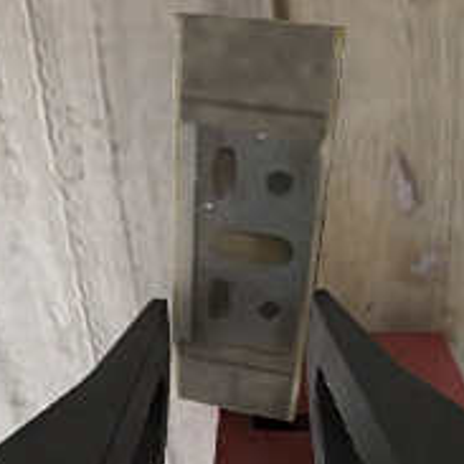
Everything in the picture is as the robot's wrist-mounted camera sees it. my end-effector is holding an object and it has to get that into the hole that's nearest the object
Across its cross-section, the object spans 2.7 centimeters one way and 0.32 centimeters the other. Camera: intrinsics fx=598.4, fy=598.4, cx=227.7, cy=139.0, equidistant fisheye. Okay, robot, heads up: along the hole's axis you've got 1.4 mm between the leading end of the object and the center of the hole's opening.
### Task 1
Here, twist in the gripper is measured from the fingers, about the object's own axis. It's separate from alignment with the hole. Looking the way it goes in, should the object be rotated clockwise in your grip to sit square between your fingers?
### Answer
No
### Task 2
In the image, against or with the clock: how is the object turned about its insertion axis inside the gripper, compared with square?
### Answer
with the clock
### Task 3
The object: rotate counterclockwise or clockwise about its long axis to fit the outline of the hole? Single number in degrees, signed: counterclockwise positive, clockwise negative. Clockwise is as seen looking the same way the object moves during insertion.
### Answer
11
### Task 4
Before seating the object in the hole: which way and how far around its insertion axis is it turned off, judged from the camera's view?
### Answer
clockwise 11°
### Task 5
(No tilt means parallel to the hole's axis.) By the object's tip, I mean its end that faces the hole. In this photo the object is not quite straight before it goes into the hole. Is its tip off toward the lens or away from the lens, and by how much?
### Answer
Away from the lens, 4°
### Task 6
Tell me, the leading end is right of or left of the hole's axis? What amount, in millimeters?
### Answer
Left, 19.3 mm
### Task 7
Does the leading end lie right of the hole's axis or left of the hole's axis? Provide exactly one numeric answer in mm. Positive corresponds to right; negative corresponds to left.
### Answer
-19.3
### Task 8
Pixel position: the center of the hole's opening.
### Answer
(321, 422)
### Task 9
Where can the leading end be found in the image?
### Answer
(233, 405)
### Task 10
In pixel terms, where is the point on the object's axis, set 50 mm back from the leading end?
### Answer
(248, 203)
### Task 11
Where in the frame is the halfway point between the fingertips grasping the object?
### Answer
(237, 318)
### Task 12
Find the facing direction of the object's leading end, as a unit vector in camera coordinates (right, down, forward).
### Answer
[-0.05, 0.93, 0.36]
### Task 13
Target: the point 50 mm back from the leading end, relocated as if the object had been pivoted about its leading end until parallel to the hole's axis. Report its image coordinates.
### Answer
(249, 196)
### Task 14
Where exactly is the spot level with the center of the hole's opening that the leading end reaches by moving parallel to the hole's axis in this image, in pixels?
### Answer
(233, 410)
